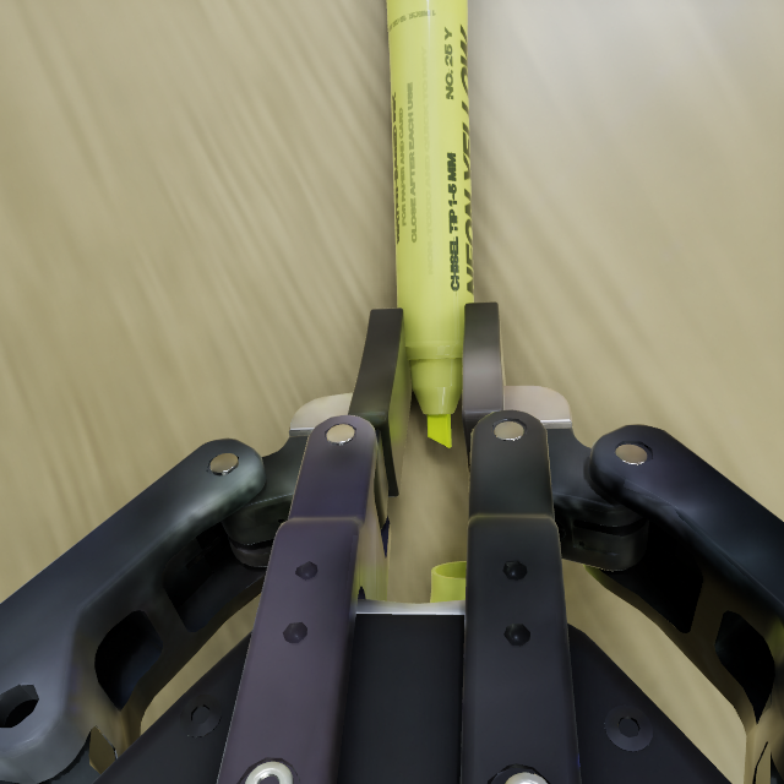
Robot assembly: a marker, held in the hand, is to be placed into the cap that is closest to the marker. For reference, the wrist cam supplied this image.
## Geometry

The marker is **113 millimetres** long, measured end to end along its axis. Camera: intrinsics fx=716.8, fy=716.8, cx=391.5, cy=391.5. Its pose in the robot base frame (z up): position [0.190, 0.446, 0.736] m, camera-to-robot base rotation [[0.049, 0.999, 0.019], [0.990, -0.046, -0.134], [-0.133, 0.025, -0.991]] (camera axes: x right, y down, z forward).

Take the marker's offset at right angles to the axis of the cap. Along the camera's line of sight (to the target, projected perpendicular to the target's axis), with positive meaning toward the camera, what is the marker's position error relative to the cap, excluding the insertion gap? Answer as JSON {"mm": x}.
{"mm": -2.3}
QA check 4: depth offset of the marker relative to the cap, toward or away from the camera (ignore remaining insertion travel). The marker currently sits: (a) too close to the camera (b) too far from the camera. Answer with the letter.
b
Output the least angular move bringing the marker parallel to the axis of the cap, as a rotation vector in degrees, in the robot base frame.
[0, 0, 1]
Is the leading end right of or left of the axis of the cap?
Left
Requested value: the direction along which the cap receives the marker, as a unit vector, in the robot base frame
[1.00, 0.00, 0.00]
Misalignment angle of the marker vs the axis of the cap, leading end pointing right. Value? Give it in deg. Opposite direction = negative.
-1
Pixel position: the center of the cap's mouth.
(465, 569)
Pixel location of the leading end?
(443, 447)
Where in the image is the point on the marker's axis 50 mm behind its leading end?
(437, 220)
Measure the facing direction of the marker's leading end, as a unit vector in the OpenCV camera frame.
[0.03, 1.00, 0.02]
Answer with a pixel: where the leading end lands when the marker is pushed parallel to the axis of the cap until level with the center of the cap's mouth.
(449, 567)
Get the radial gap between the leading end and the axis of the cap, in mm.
4.0 mm
